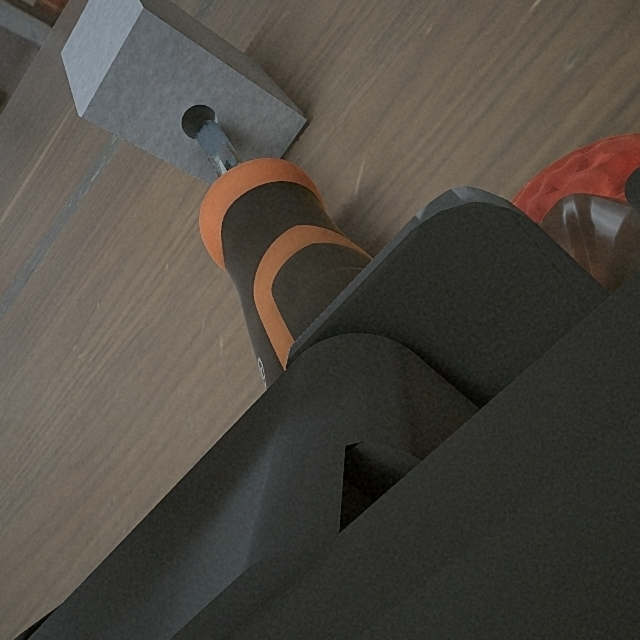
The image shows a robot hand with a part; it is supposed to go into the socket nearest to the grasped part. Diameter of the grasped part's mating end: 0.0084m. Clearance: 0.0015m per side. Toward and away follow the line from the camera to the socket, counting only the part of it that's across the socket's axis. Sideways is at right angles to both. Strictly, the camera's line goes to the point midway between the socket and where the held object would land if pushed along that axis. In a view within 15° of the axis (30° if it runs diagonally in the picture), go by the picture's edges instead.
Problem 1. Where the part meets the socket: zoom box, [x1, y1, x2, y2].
[160, 60, 270, 170]
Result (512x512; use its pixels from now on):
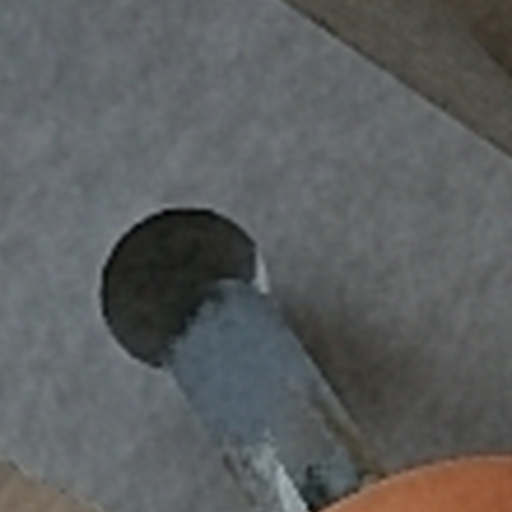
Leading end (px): (221, 337)
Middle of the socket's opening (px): (184, 291)
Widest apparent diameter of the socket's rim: 170 px
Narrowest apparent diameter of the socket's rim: 161 px
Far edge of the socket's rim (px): (226, 358)
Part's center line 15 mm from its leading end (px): (285, 437)
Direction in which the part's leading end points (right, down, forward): [-0.39, -0.63, 0.68]
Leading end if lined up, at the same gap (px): (189, 299)
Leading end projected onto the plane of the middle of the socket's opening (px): (216, 329)

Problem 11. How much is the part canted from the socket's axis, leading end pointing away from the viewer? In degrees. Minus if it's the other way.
-2

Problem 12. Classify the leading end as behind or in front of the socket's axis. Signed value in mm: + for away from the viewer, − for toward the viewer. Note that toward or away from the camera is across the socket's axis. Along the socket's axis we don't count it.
3.5
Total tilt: 2°
